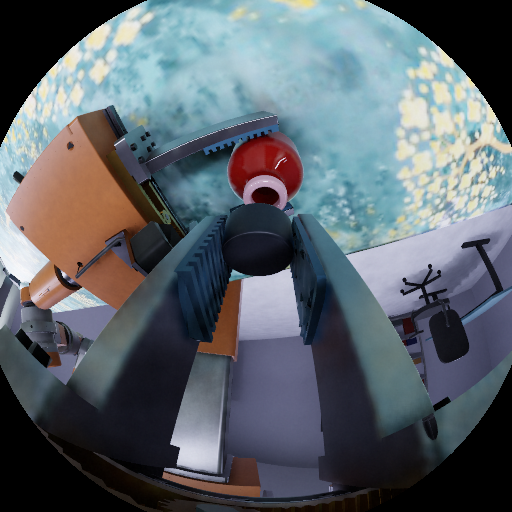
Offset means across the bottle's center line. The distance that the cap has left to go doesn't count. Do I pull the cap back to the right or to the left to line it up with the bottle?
right
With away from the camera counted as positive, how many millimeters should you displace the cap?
3 mm
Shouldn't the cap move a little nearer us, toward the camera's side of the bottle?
No
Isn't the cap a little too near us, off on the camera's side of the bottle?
Yes
